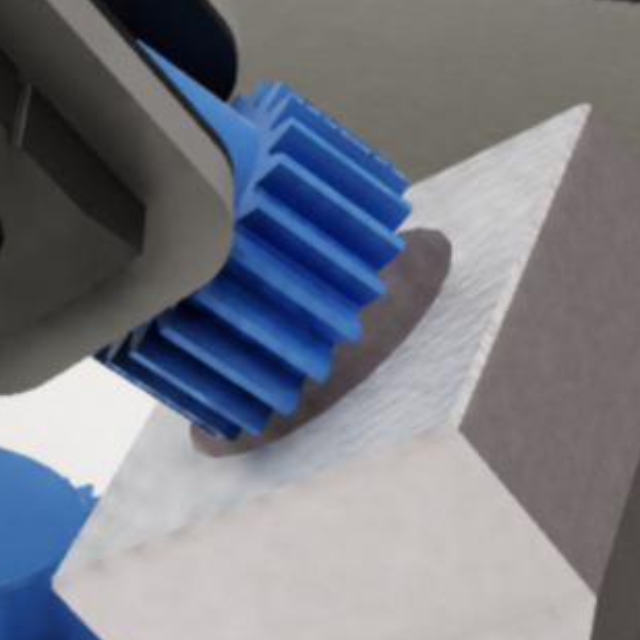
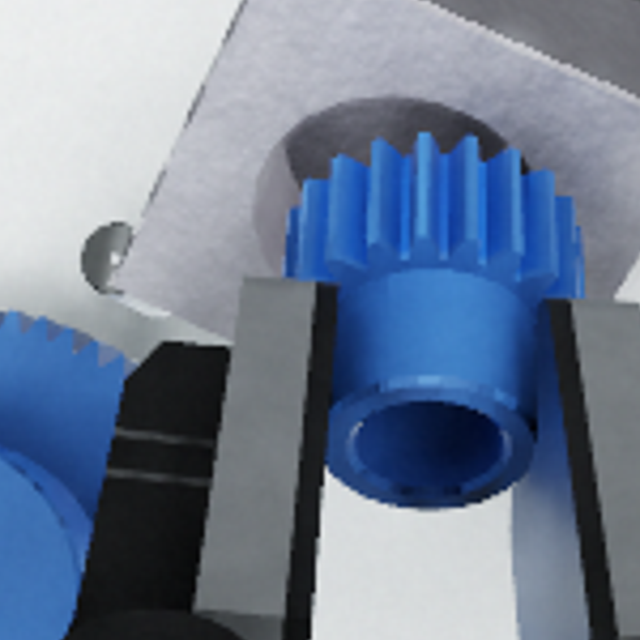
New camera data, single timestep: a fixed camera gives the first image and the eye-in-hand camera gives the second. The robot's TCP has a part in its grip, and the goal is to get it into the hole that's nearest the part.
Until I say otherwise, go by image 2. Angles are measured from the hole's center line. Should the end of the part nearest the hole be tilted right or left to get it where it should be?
right
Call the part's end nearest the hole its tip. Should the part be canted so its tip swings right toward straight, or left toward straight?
Right
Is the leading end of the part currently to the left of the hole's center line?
No
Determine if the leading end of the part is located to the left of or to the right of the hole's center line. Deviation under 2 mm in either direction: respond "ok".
Right
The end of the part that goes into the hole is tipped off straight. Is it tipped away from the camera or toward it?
toward
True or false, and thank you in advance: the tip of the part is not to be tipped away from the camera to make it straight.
False
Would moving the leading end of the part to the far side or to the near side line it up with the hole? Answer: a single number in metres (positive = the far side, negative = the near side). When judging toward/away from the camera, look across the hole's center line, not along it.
0.0025
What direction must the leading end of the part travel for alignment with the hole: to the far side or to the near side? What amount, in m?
Far side, 0.0025 m
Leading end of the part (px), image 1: (305, 300)
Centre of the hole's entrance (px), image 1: (319, 338)
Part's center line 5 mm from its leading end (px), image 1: (248, 262)
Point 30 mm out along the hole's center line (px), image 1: (44, 13)
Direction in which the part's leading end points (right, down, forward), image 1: [0.74, 0.53, 0.41]
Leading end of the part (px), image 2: (433, 236)
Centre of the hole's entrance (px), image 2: (400, 224)
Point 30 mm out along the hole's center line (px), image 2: (334, 467)
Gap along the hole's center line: 0.0041 m
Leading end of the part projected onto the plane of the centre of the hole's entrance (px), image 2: (440, 207)
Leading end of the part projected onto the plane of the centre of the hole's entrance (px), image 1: (340, 343)
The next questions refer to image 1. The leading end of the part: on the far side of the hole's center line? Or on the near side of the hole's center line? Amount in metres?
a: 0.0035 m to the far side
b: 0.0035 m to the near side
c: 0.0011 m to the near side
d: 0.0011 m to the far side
b
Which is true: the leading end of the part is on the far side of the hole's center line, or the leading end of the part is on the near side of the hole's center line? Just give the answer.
Near side
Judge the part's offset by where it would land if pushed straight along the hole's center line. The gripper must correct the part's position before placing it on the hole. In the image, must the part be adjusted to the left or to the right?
To the left
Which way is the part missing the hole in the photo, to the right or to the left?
It's missing it to the right.
